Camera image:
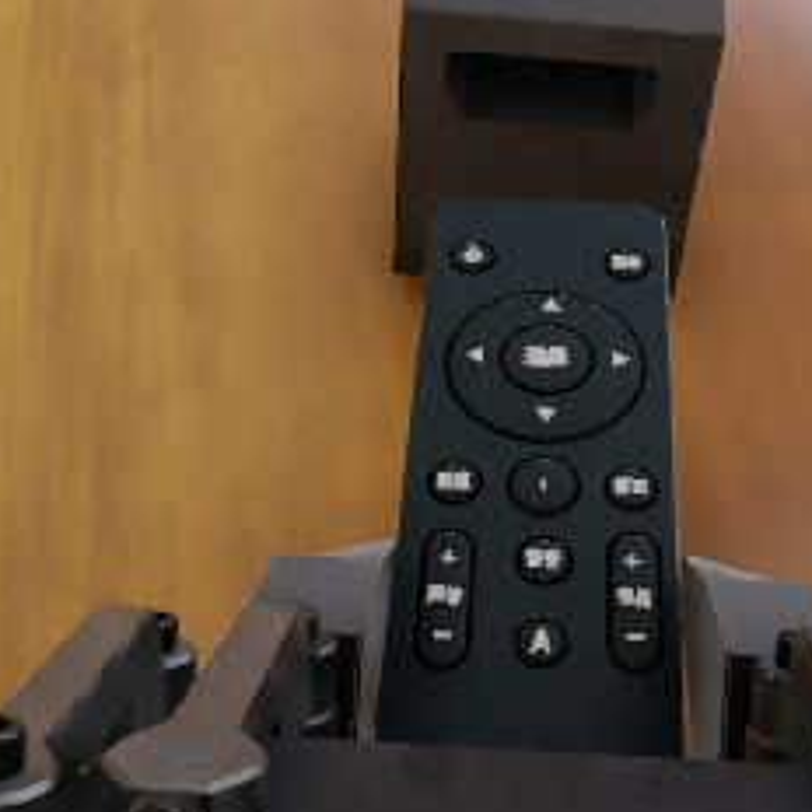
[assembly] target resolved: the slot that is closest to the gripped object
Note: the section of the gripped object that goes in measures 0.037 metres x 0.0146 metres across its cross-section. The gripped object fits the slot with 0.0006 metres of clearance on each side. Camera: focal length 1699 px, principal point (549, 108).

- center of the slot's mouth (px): (551, 92)
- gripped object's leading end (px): (548, 232)
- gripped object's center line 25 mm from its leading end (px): (544, 346)
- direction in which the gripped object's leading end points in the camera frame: [0.03, -0.64, 0.77]
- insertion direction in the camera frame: [0.03, -0.67, 0.74]
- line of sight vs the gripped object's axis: 44°
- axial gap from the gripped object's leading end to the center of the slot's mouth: 34 mm
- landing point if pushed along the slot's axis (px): (555, 93)
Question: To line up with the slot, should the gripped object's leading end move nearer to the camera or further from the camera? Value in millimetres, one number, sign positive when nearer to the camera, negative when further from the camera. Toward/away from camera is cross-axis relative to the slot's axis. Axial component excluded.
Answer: 0
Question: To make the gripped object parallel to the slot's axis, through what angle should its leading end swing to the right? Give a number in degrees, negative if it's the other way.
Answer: 0
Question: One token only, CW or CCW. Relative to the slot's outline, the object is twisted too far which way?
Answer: CCW
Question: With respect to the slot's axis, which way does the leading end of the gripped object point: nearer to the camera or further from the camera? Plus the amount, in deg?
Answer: further, 2°
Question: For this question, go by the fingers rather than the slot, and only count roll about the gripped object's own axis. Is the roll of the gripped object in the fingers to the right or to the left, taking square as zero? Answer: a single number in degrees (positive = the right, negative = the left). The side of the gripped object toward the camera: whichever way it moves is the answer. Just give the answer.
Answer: -2
